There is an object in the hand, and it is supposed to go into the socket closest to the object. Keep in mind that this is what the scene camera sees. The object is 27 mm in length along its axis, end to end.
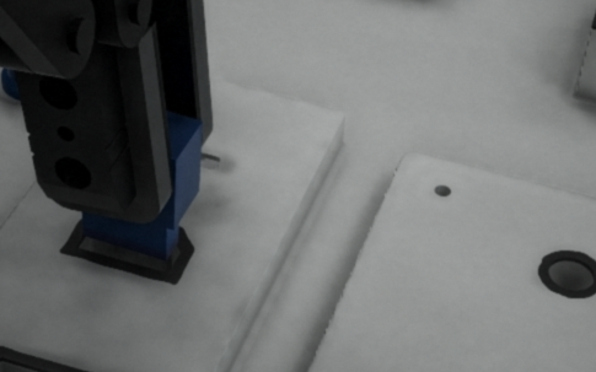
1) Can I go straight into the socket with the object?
Yes. It's lined up and straight, so slide it straight in.
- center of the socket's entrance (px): [134, 243]
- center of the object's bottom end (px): [133, 235]
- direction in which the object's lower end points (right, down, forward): [-0.11, 0.75, 0.66]
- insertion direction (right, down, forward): [-0.08, 0.74, 0.66]
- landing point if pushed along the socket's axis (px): [133, 244]
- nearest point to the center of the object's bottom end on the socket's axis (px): [133, 234]
